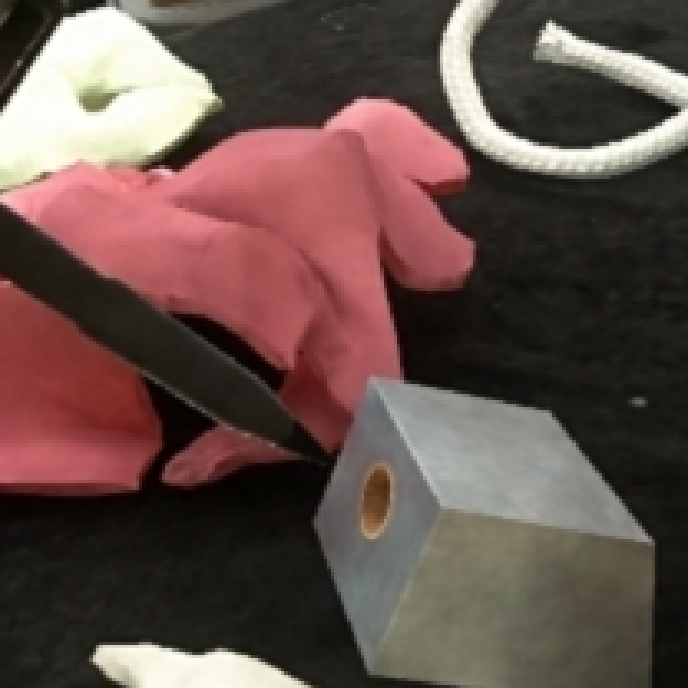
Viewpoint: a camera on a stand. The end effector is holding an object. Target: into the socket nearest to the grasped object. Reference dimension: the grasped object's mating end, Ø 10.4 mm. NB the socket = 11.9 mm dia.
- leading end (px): (328, 460)
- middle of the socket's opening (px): (375, 500)
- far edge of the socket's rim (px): (362, 497)
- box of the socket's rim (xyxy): [361, 466, 390, 534]
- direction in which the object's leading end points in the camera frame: [0.80, 0.53, 0.28]
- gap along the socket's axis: 8.2 mm
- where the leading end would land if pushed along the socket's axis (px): (371, 468)
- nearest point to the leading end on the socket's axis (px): (332, 492)
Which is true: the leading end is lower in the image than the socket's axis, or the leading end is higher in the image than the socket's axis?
higher
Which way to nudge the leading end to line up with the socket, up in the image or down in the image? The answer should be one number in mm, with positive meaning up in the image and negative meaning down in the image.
-5.4
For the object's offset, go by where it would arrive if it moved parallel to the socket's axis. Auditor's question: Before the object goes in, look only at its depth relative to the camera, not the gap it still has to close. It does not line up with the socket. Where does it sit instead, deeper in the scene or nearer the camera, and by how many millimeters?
Deeper in the scene, 4.3 mm
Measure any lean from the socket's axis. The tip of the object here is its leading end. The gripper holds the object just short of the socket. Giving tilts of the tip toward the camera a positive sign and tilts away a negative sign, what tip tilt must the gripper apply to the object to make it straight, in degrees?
+4°
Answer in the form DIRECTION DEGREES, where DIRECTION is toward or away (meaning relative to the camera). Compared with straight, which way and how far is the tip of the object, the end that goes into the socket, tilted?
away 4
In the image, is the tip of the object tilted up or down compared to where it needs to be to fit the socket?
down
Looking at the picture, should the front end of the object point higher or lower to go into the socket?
higher
